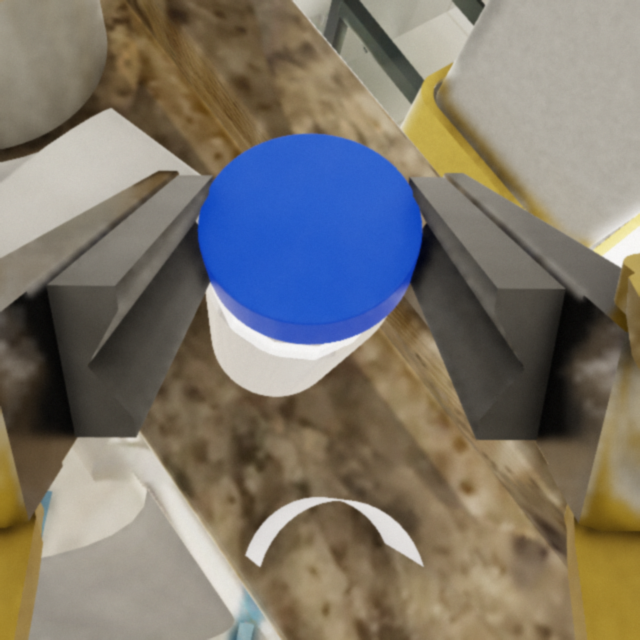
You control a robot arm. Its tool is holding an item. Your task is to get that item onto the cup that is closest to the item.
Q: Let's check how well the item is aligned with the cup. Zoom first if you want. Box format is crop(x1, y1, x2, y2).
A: crop(110, 0, 480, 370)
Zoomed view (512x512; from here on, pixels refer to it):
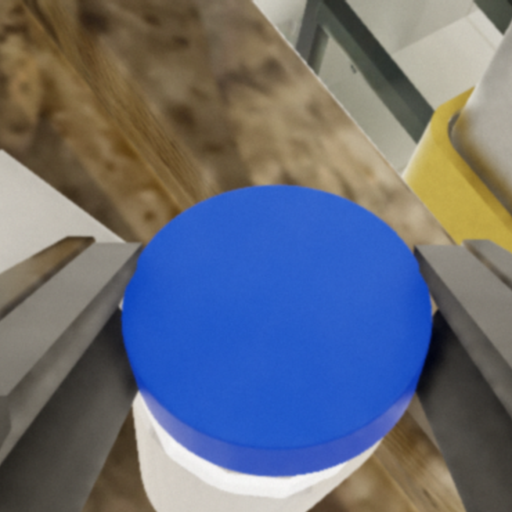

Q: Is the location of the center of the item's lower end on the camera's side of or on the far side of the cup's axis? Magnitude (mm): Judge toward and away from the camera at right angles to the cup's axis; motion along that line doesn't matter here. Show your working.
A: Bottom at [277, 341], cup at [265, 370]
Gap along the axis ≈ 5.8 mm
Pushed straight on, it lands at [271, 356]
Its miss has a component of 15.5 px away from the camera
Scale that way ≈ 5.57 px/mm
Offset = 15.5 / 5.57 = 2.8 mm
Answer: 2.8 mm to the far side

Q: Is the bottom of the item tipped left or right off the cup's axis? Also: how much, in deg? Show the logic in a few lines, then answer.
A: Bottom at [277, 341]
10 mm back along its center line: [277, 306]
If it were straight, that would be at [289, 312]
The difference has a component of 13.4 px left
At about 6.88 px/mm, that's 13.4 / 6.88 = 1.9 mm
Its top leans asin(1.9 / 10) = 11° that way, so its bottom points right
Answer: 11° right

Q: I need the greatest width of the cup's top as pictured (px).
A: 241

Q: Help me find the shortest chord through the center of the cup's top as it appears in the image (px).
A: 218

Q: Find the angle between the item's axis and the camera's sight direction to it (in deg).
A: 31

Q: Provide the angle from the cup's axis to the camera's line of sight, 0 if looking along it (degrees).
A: 25

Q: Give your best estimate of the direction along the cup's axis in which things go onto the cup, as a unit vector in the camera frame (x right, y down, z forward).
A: [-0.18, 0.30, 0.93]

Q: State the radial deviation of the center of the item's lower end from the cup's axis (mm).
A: 2.8
